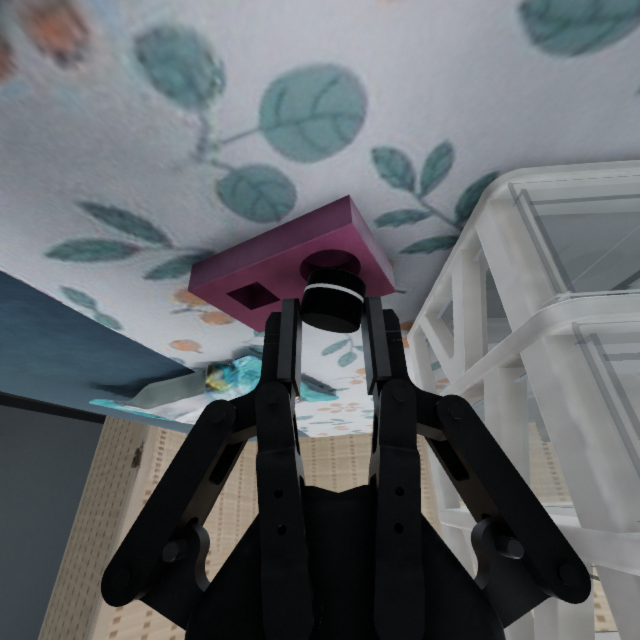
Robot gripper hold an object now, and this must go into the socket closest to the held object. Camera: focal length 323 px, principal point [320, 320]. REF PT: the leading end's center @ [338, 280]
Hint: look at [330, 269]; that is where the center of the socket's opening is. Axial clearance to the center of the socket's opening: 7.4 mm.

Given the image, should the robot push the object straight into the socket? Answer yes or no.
No. Tilt the object's rear end 15.8° right and 10.4° closer to the camera, pivoting on its leading end. Move the object 3 mm left and 1 mm farther from the camera. Then guide it straight in.
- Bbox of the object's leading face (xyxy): [309, 266, 367, 292]
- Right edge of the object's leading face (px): [367, 285]
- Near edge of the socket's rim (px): [328, 249]
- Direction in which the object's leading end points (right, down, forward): [0.22, -0.93, 0.28]
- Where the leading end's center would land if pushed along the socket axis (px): [337, 267]
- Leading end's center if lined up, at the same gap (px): [330, 282]
